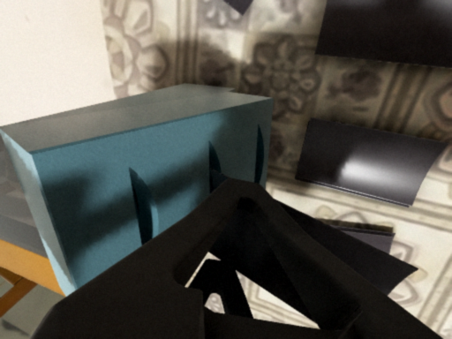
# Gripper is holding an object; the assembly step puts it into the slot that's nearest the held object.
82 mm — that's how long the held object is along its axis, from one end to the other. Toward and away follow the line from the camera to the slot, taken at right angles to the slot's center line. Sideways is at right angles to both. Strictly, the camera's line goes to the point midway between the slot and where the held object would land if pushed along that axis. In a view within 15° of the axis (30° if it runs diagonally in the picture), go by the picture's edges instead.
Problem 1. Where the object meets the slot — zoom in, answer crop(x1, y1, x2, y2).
crop(130, 80, 360, 310)
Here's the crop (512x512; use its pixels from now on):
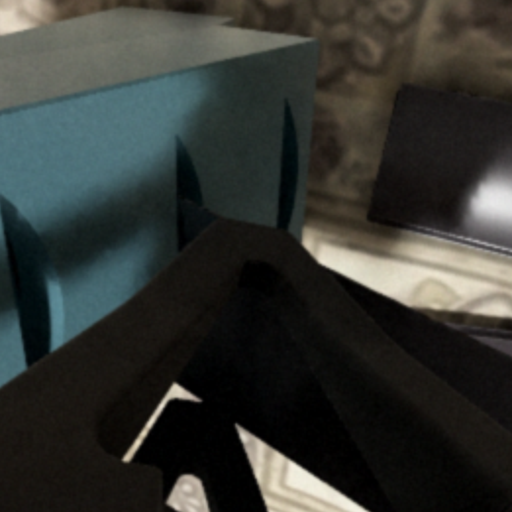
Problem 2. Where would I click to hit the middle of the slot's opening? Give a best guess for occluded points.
(191, 234)
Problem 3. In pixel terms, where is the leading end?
(175, 285)
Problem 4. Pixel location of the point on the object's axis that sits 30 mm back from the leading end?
(290, 351)
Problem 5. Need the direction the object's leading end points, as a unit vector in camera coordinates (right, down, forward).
[-0.82, -0.39, 0.42]
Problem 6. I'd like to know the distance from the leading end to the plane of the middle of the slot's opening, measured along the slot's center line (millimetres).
6 mm
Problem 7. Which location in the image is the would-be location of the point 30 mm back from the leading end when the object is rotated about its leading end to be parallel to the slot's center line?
(284, 343)
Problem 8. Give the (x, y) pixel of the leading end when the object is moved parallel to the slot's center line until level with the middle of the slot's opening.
(158, 276)
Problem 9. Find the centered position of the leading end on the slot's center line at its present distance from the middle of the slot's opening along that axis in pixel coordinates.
(208, 241)
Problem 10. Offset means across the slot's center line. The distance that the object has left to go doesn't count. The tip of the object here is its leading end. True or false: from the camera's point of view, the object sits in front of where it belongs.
True
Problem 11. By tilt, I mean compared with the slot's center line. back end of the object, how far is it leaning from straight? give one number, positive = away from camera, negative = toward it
+11.6°
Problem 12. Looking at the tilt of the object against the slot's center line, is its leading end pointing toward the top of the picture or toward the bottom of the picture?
up
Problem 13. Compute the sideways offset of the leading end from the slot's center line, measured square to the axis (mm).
13 mm
